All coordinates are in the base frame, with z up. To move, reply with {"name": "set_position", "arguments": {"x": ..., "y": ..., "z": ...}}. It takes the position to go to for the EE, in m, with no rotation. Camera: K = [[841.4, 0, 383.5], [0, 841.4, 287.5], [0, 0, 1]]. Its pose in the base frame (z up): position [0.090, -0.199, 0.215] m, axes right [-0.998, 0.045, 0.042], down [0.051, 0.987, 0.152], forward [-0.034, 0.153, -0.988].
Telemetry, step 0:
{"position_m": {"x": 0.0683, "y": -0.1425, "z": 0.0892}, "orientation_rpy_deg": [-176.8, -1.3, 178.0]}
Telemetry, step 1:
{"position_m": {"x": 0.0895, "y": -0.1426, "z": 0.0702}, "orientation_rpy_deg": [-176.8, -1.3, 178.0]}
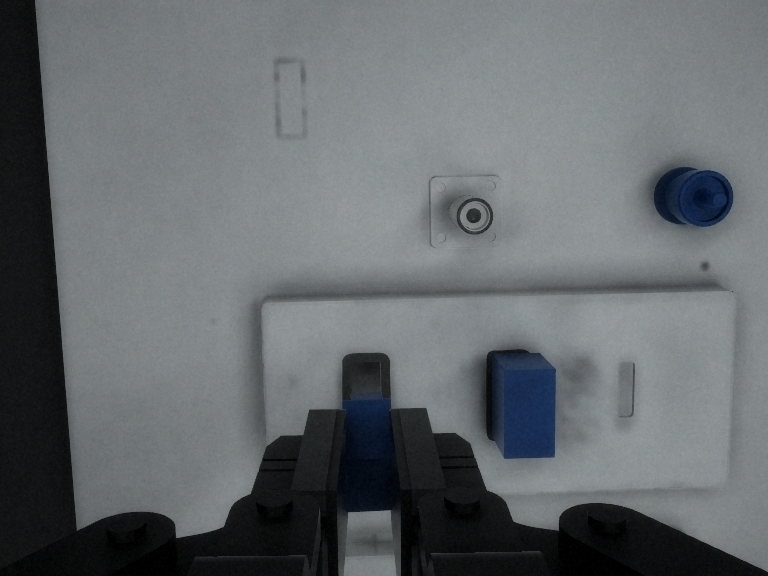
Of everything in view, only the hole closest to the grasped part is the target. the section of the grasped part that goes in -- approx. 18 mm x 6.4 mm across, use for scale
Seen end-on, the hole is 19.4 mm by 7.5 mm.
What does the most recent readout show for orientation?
[-176.8, -1.3, 178.0]
